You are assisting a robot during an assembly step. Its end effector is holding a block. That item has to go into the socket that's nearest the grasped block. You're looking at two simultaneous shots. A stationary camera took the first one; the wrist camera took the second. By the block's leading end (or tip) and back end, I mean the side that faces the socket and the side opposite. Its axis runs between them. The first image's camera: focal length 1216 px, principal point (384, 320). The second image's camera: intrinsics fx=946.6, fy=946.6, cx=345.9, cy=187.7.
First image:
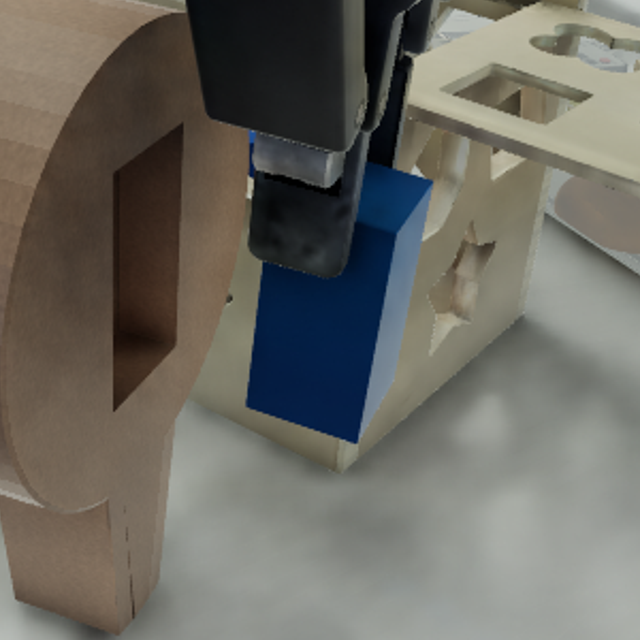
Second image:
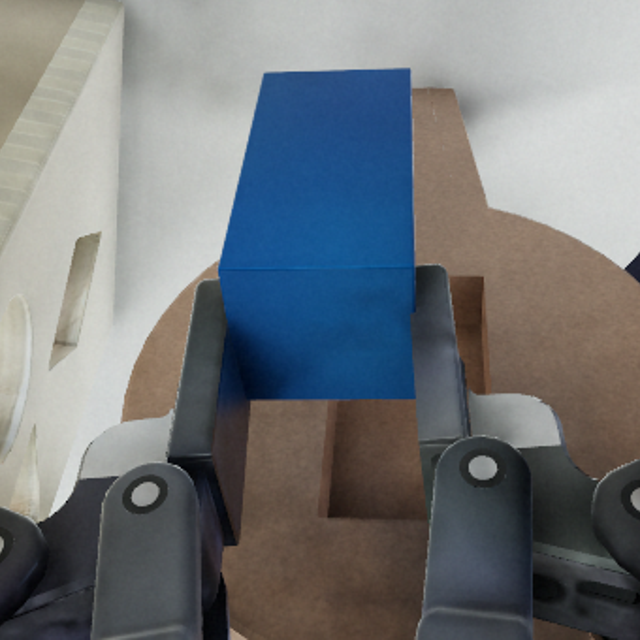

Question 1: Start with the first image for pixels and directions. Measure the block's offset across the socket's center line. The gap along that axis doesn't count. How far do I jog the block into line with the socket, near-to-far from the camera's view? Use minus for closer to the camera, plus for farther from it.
-11.7 mm

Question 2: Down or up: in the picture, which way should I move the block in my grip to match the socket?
down

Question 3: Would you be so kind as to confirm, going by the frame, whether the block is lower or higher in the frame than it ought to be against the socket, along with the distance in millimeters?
Higher, 6.0 mm

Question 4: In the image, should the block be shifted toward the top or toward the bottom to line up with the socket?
Toward the bottom

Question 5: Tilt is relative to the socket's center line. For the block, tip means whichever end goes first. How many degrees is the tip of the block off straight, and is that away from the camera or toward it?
1.7°, toward the camera

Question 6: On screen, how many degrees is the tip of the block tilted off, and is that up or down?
2.2°, up

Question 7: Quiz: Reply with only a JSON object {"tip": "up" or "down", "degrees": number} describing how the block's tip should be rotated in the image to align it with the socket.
{"tip": "down", "degrees": 2.2}
